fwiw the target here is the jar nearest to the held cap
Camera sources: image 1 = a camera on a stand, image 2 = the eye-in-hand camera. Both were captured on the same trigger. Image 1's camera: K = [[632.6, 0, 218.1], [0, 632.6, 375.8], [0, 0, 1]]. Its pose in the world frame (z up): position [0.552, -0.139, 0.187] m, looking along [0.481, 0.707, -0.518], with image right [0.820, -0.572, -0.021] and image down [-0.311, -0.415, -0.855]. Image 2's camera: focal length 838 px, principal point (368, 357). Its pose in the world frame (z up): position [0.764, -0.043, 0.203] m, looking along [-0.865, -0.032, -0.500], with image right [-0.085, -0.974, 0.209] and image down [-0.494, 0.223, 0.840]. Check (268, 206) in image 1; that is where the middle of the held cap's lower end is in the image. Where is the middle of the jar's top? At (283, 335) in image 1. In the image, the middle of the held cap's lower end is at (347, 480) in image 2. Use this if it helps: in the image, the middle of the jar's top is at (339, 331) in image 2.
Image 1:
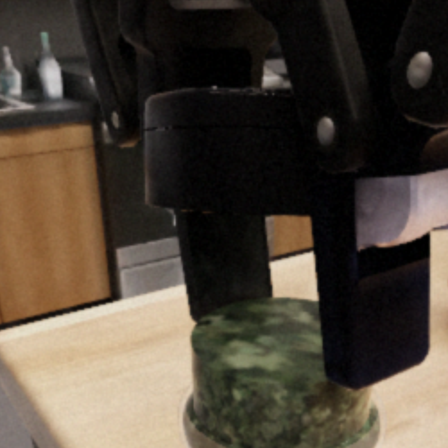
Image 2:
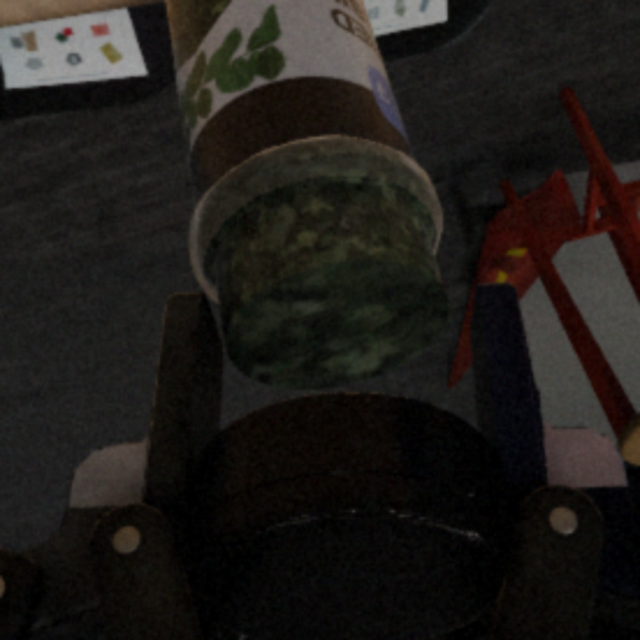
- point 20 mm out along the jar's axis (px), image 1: (286, 249)
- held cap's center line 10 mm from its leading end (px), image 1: (270, 154)
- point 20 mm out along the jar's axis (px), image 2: (361, 428)
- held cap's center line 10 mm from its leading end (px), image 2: (348, 535)
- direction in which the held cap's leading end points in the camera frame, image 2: [-0.04, -0.77, 0.64]
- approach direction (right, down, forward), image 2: [-0.21, -0.84, 0.50]
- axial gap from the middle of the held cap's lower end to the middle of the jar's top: 28 mm
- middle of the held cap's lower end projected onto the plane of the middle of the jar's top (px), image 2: (317, 341)
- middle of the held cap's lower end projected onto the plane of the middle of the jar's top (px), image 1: (265, 330)
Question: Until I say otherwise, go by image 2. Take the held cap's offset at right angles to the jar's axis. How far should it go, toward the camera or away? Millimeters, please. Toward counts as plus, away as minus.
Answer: +1 mm
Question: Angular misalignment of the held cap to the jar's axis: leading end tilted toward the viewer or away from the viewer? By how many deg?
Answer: 10 degrees away
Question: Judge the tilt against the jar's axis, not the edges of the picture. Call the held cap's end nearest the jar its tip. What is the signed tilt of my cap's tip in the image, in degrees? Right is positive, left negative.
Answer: 9°
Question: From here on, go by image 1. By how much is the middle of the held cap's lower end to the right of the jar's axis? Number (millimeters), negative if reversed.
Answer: -4
